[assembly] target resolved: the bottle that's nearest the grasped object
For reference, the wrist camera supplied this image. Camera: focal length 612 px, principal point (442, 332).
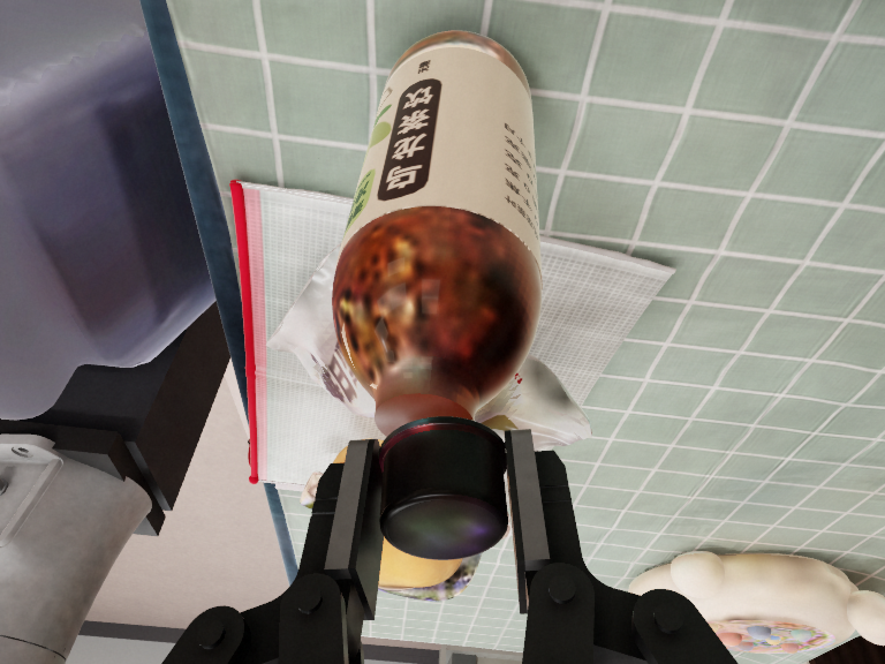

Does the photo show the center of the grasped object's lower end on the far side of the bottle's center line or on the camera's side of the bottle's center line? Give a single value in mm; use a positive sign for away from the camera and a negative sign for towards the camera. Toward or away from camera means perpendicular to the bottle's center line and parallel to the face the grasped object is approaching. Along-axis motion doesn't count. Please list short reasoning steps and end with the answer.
Leading end at (443, 457), bottle at (423, 423)
Gap along the axis ≈ 7.6 mm
Pushed straight on, it lands at (445, 432)
Its miss has a component of 7.6 px away from the camera
Scale that way ≈ 2.05 px/mm
Offset = 7.6 / 2.05 = 3.7 mm
Answer: 3.7

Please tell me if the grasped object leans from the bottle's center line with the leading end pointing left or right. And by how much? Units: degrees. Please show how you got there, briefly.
Leading end at (443, 457)
20 mm back along its center line: (444, 527)
If it were straight, that would be at (437, 531)
The difference has a component of 6.0 px right
At about 4.23 px/mm, that's 6.0 / 4.23 = 1.4 mm
Its tail end leans asin(1.4 / 20) = 4° that way, so its leading end points left
Answer: left, 4 deg

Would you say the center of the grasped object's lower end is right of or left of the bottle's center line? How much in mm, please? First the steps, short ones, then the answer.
Leading end at (443, 457), bottle at (423, 423)
Gap along the axis ≈ 7.6 mm
Pushed straight on, it lands at (445, 432)
Its miss has a component of 21.9 px right
Scale that way ≈ 3.77 px/mm
Offset = 21.9 / 3.77 = 5.8 mm
Answer: right, 5.8 mm

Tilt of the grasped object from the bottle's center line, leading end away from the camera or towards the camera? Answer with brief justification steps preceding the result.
If it were straight, the grasped object would be seen about 60° from end-on
It's seen about 54° from end-on
Its tail end leans 60 - 54 = 6° towards the camera, so its leading end points away from the camera
Answer: away
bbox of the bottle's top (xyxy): [374, 393, 474, 449]
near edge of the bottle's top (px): (425, 393)
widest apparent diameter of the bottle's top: 100 px
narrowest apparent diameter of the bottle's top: 55 px
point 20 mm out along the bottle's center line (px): (416, 493)
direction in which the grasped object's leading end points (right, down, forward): [-0.01, -0.67, 0.74]
